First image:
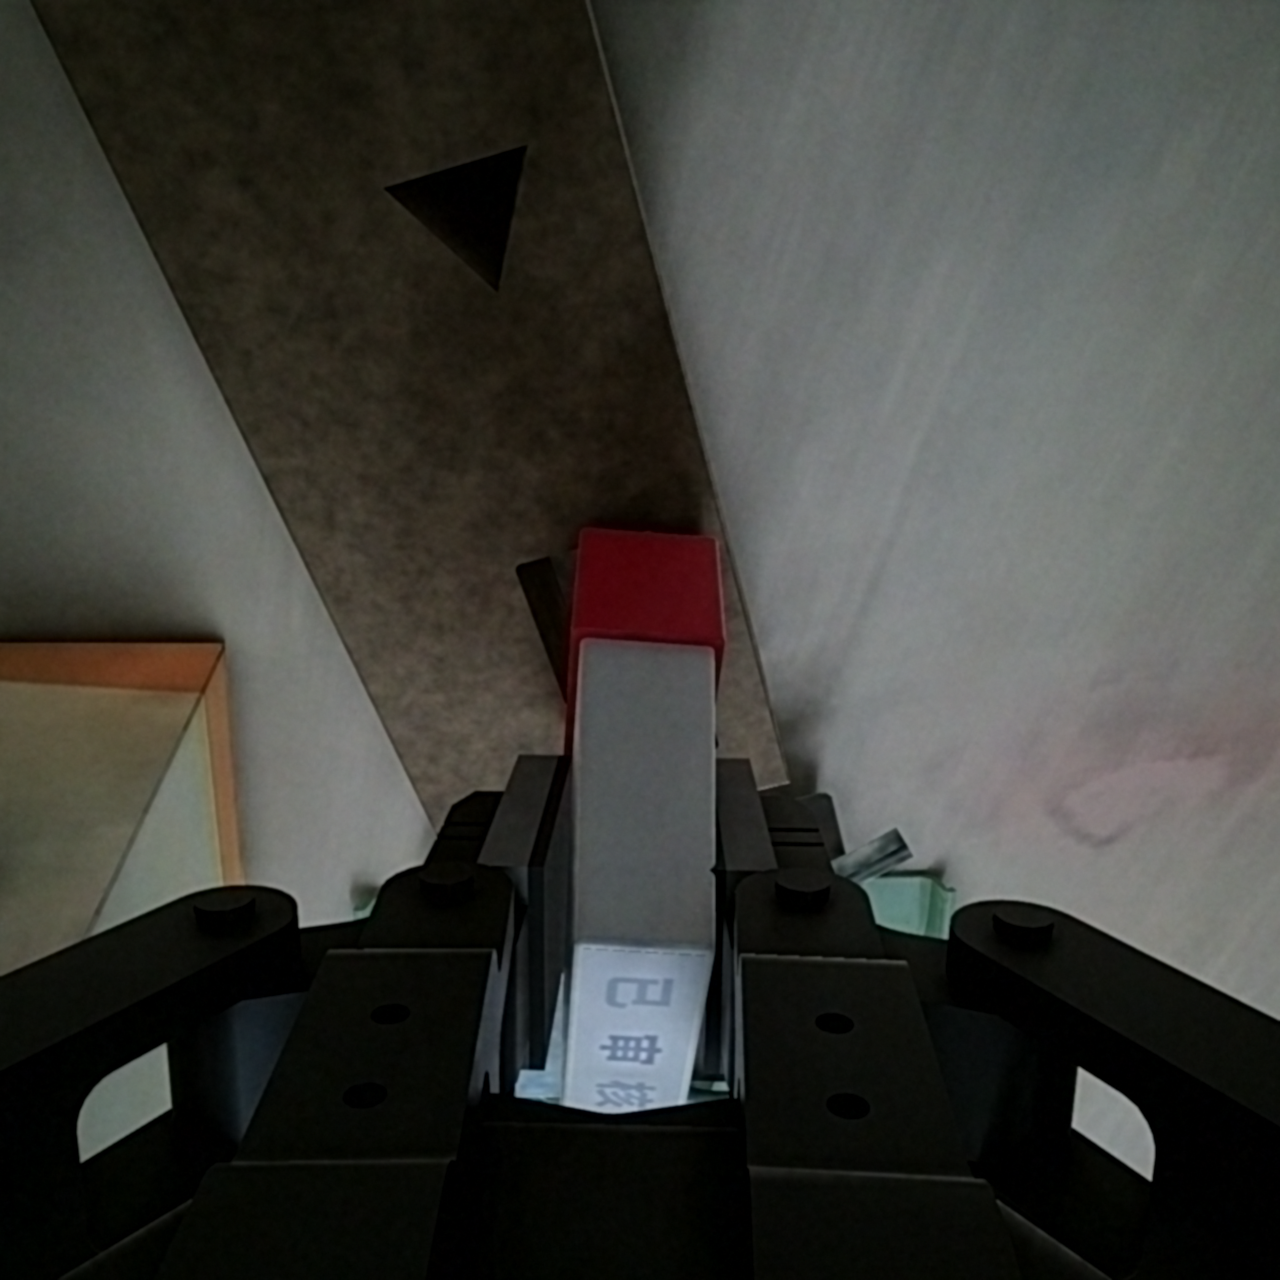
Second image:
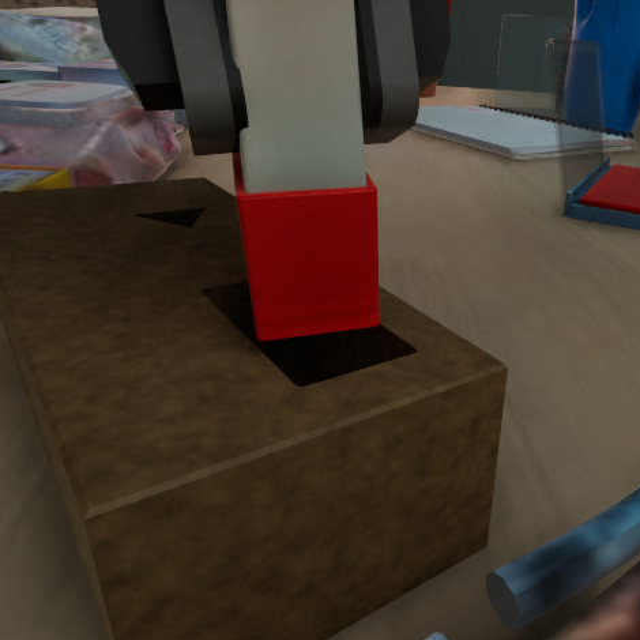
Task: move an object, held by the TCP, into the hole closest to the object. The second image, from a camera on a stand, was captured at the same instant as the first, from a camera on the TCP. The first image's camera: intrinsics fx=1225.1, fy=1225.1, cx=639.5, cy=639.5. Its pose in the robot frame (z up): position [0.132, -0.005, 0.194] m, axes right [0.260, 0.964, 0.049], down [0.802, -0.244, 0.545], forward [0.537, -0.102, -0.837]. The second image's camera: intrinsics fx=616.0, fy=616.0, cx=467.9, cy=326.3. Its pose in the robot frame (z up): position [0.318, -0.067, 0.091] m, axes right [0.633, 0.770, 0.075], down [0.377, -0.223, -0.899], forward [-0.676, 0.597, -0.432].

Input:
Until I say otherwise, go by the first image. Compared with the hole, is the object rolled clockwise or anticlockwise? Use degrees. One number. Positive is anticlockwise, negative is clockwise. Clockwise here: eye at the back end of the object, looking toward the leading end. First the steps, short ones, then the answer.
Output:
Across its leading end, its midline runs from (573, 639) to (701, 648)
Matched to the hole, that would run from (576, 656) to (700, 631)
So it's rolled about 20° clockwise
=> -20

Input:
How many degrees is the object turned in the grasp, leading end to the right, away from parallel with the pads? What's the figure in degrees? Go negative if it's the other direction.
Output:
-1

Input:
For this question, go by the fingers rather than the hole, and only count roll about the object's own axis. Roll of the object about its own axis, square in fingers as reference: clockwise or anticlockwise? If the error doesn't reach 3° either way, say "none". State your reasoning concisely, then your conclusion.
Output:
Across its leading end, its midline runs from (573, 639) to (701, 648)
Square in the fingers, that would run from (573, 643) to (702, 644)
So it's rolled about 4° clockwise
=> Clockwise

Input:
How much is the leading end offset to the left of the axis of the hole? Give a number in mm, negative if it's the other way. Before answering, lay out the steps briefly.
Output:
Leading end at (637, 643), hole at (622, 662)
Gap along the axis ≈ 4.6 mm
Pushed straight in, it lands at (636, 626)
Its miss has a component of 16.7 px to the right
Scale that way ≈ 6.92 px/mm
Offset = 16.7 / 6.92 = 2.4 mm
=> -2.4

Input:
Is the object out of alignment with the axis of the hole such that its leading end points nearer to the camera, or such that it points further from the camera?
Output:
Nearer

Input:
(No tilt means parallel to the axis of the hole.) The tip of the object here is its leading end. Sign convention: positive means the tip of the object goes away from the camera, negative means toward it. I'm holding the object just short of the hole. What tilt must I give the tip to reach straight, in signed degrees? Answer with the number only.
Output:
5

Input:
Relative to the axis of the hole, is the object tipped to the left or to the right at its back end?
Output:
Left

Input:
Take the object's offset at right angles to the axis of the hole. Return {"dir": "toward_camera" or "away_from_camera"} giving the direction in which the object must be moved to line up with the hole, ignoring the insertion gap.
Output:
{"dir": "away_from_camera"}

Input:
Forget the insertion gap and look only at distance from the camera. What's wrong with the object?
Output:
Too close to the camera.

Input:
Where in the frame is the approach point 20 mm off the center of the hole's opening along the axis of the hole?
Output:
(627, 746)

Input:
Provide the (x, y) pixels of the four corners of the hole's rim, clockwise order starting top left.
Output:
(513, 565), (654, 528), (719, 748), (593, 779)

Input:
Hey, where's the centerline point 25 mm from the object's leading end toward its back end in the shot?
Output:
(635, 768)

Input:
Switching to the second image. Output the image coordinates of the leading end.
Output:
(305, 278)

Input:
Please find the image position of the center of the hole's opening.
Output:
(301, 318)

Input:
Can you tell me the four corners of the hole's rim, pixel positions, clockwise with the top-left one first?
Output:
(199, 289), (304, 270), (420, 351), (298, 388)

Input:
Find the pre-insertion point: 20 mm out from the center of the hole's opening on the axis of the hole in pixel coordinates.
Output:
(296, 199)

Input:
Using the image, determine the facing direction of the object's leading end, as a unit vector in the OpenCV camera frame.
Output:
[-0.06, 0.85, 0.52]

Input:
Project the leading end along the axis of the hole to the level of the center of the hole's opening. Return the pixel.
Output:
(306, 302)

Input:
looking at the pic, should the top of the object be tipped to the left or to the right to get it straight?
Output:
right

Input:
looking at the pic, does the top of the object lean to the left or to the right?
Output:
left
